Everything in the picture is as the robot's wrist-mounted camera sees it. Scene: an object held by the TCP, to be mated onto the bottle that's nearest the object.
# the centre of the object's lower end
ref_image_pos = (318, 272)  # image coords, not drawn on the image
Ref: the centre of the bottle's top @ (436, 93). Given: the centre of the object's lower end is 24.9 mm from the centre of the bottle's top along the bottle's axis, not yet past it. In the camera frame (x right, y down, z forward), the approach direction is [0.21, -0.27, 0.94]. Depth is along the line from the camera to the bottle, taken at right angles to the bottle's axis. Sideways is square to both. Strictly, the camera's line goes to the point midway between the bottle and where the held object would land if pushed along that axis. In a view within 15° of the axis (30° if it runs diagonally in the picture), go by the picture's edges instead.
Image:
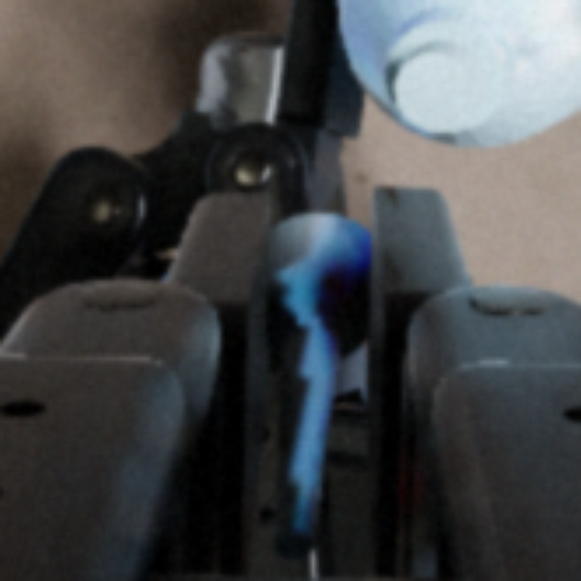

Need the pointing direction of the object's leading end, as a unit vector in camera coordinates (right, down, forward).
[0.01, -0.41, 0.91]

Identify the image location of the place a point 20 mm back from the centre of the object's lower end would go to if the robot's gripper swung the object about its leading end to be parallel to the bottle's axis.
(251, 394)

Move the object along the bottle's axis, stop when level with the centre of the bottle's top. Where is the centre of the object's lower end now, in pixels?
(381, 158)

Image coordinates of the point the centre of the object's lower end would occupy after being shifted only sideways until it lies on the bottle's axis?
(381, 199)

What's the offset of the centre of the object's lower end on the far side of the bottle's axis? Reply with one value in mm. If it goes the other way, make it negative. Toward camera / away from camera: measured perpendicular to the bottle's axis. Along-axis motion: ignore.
10

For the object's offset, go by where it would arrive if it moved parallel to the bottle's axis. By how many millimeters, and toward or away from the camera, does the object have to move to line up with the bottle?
10 mm toward the camera.

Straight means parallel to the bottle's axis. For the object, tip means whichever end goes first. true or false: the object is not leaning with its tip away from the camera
true

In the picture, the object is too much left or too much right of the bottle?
Too much left

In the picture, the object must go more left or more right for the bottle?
More right

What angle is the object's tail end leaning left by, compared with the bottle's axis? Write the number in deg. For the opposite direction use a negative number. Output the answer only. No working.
-14.0

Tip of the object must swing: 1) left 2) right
2

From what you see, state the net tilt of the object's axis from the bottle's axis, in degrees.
14.3
